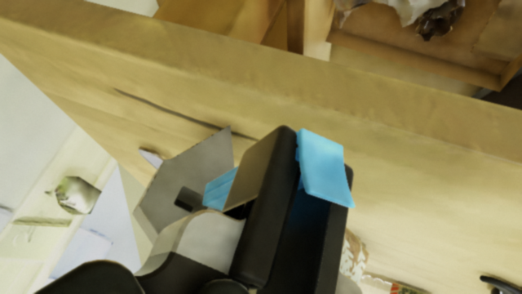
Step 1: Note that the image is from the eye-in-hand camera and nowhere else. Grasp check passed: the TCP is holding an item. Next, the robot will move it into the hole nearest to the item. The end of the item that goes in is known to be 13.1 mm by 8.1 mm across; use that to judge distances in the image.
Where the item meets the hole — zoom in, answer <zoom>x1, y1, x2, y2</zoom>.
<zoom>150, 140, 270, 260</zoom>
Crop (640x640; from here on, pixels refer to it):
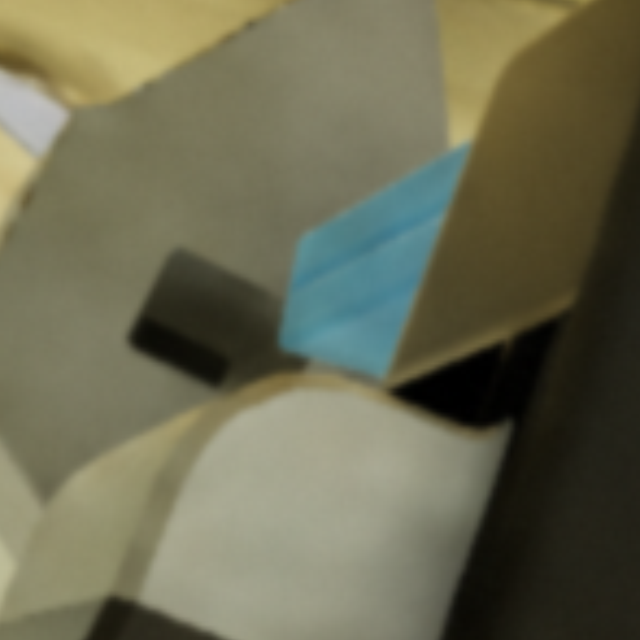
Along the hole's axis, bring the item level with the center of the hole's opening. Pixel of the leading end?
[283, 352]
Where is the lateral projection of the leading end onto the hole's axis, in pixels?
[308, 293]
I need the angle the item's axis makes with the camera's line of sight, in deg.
28
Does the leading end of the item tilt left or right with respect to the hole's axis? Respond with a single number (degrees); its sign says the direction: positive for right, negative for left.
-9
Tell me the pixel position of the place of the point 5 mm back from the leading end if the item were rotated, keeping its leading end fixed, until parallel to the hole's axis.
[394, 308]
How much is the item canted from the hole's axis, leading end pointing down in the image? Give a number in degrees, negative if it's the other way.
5
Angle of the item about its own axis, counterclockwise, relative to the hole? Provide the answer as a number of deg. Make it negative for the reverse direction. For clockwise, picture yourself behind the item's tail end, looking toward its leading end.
12
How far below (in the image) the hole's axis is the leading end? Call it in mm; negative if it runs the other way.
1.4
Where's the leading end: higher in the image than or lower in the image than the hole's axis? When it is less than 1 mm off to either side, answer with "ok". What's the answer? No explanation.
lower
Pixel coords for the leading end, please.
[372, 317]
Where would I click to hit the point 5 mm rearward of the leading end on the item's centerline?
[405, 302]
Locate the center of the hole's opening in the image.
[228, 332]
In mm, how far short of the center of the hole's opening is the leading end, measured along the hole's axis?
Hard to tell from nearly end-on: probably 15 to 31 mm. A look from the side would help.
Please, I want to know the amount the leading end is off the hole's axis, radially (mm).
4.7
